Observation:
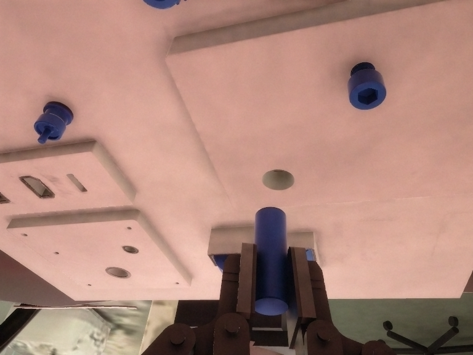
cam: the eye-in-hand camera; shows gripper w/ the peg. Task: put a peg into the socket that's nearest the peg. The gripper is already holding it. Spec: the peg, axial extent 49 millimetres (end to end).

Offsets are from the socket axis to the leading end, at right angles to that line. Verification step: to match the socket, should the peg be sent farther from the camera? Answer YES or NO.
NO
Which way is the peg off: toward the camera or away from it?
Away from the camera, 7.5 mm.
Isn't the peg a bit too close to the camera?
No
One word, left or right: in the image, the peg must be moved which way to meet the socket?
right
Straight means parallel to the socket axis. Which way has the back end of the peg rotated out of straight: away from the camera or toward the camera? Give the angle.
Toward the camera, 6°
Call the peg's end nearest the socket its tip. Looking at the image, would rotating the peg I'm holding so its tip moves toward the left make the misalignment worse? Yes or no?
Yes
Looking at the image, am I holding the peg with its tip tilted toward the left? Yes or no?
Yes
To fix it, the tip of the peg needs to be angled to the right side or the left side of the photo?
It needs to be angled to the right side.
